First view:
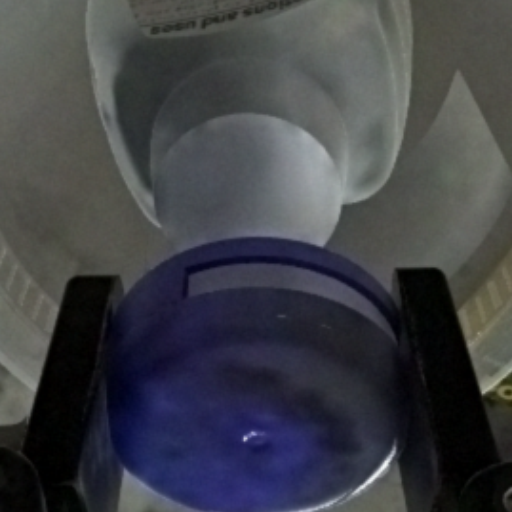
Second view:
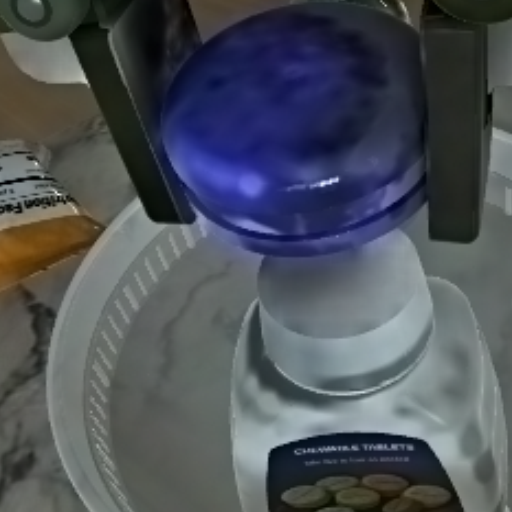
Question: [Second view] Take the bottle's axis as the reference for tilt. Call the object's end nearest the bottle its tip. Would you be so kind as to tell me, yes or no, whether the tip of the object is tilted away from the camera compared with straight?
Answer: Yes
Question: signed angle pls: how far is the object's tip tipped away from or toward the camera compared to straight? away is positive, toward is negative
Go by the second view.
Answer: +5.3°
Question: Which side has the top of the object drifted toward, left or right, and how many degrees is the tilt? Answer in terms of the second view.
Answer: Left, 2.1°
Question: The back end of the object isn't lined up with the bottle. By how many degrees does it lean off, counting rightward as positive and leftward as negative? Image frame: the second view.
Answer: -2.1°
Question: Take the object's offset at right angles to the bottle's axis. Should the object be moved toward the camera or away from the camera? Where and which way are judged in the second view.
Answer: away from the camera
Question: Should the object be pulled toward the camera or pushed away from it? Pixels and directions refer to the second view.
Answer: pushed
